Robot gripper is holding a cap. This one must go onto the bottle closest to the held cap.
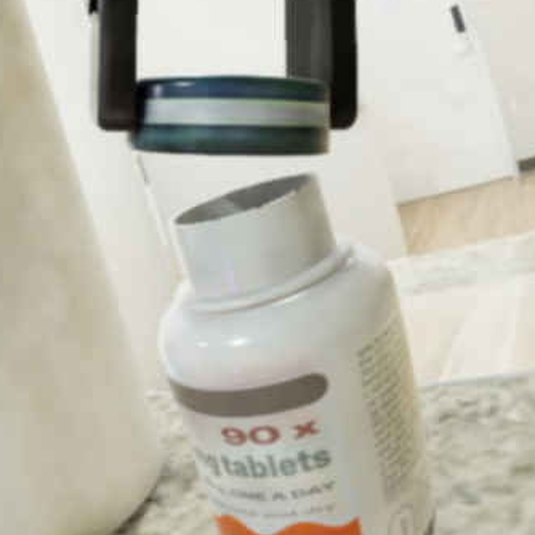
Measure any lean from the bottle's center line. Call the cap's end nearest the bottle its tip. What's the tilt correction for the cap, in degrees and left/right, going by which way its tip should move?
20° right
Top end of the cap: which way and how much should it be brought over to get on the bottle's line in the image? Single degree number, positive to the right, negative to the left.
-20°
